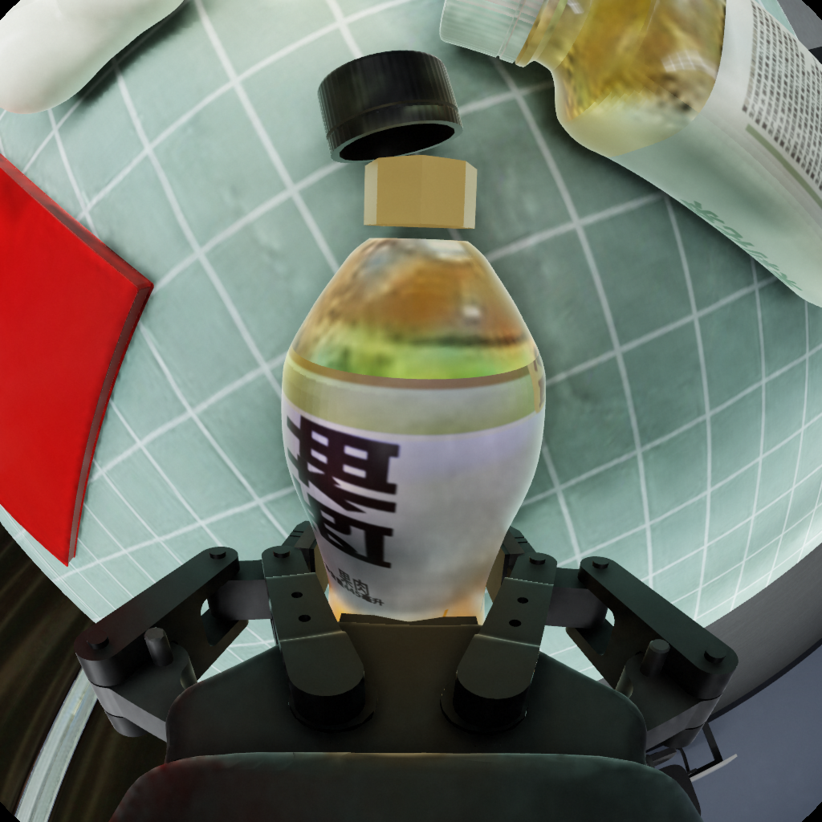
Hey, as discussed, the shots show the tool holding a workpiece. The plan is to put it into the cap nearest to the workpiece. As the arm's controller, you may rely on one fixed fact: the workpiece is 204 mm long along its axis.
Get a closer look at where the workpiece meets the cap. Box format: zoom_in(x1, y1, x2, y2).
zoom_in(190, 0, 680, 490)
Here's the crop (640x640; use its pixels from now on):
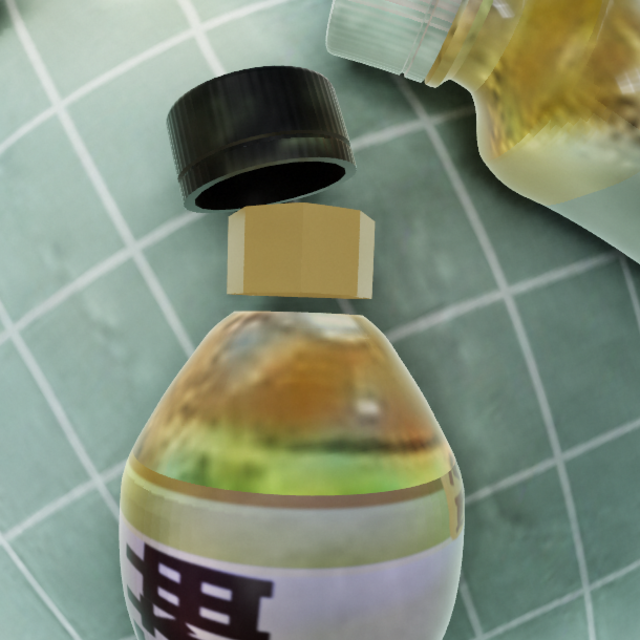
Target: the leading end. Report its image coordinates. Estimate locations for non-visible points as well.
[301, 217]
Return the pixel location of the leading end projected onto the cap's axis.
[278, 221]
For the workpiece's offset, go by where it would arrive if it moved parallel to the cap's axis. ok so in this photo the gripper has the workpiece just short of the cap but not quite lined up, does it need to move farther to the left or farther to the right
farther to the left
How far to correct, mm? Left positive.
4.1 mm
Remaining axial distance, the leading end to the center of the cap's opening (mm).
6.9 mm
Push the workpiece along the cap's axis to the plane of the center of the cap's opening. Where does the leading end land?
[293, 182]
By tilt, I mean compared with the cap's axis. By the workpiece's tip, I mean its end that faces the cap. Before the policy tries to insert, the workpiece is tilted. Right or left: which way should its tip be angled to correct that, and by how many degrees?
Left, 14.0 degrees
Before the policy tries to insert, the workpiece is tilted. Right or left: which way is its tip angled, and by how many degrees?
Right, 14.0 degrees
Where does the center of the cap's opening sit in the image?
[270, 187]
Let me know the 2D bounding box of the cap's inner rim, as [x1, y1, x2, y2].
[195, 161, 345, 209]
